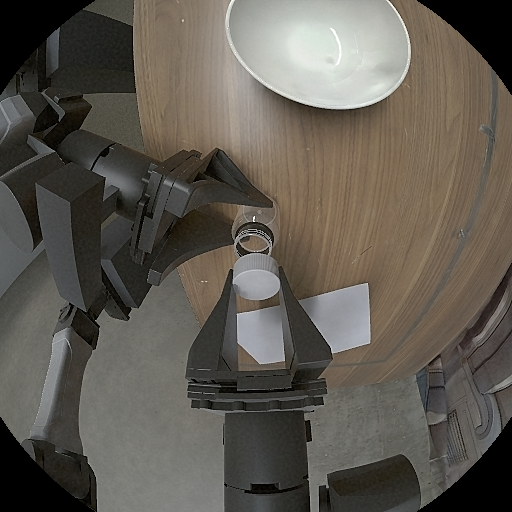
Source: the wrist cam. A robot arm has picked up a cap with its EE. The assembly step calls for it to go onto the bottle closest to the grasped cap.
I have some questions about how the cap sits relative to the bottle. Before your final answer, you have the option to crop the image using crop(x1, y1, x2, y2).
crop(210, 210, 310, 310)
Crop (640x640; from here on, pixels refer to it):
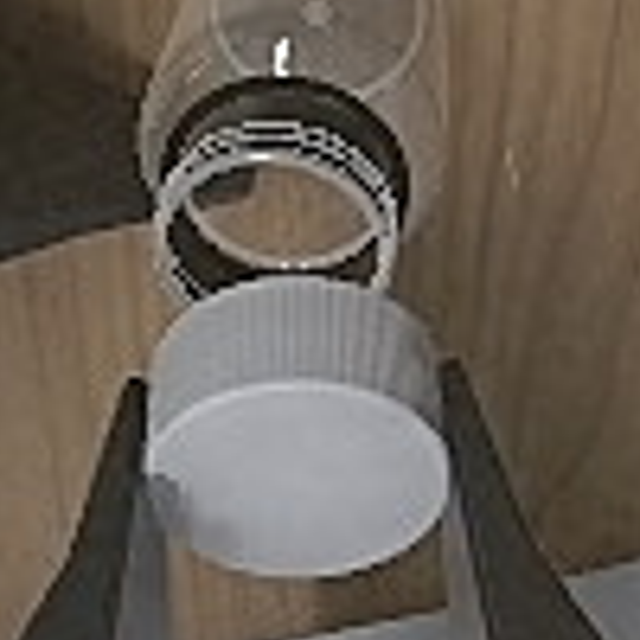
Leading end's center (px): (289, 377)
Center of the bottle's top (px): (270, 256)
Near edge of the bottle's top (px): (287, 152)
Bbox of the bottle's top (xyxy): [149, 150, 393, 350]
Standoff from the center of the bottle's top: 1.7 cm
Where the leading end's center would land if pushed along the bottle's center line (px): (302, 295)
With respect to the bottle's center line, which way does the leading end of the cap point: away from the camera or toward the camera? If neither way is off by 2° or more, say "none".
Toward
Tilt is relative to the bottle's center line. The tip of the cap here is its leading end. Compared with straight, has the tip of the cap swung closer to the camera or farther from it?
closer
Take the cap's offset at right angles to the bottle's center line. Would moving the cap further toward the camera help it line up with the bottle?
Yes
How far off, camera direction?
6 mm too far from the camera.
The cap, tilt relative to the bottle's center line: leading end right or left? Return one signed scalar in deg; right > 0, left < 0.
-7
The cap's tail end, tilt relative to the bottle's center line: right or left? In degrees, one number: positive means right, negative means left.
7
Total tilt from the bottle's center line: 8°
